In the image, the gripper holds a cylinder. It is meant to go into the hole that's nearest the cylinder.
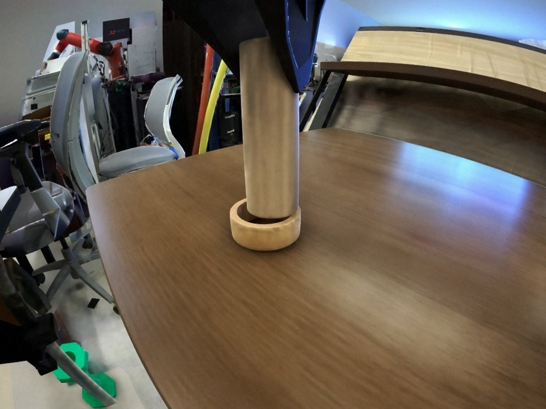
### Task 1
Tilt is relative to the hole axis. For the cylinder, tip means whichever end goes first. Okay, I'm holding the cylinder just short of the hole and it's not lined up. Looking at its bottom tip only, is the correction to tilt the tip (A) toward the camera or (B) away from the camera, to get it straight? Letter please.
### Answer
B
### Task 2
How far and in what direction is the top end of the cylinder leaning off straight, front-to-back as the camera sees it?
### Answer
3° away from the camera
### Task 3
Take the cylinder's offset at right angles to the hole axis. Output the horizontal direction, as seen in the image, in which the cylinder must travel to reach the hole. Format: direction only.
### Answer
left
